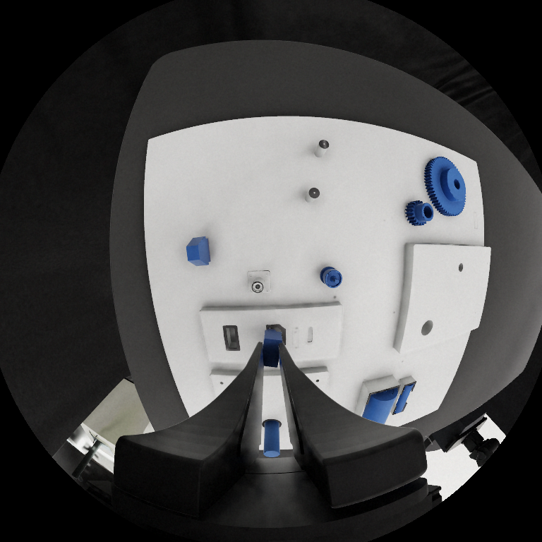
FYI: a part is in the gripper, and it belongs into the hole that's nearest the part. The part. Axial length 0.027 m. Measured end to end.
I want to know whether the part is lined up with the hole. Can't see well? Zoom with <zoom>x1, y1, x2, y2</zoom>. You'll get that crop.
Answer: <zoom>240, 280, 340, 380</zoom>
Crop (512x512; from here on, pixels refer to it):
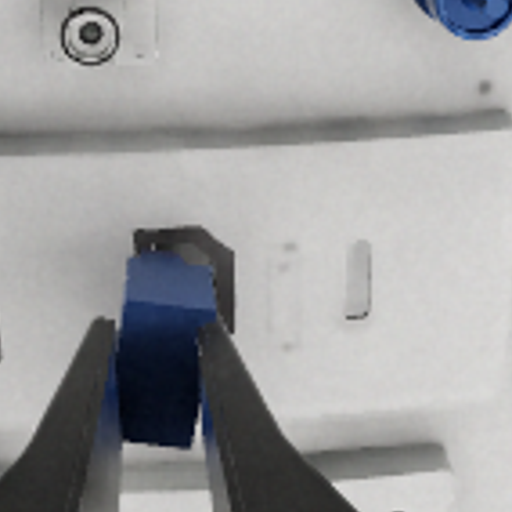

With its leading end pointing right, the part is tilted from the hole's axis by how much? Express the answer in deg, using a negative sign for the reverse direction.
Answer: -1.0

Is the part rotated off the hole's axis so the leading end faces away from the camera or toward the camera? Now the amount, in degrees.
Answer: away, 6.6 deg

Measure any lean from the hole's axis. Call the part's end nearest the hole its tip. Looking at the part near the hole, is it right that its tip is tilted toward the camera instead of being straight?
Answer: No
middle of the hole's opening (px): (185, 295)
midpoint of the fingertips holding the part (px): (151, 329)
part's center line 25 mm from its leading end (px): (159, 370)
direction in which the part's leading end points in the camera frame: [-0.01, -0.05, 1.00]
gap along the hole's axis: 2.0 mm
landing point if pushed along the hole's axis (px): (158, 294)
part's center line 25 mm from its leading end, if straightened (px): (156, 389)
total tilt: 6.7 deg
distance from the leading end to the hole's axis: 4.3 mm
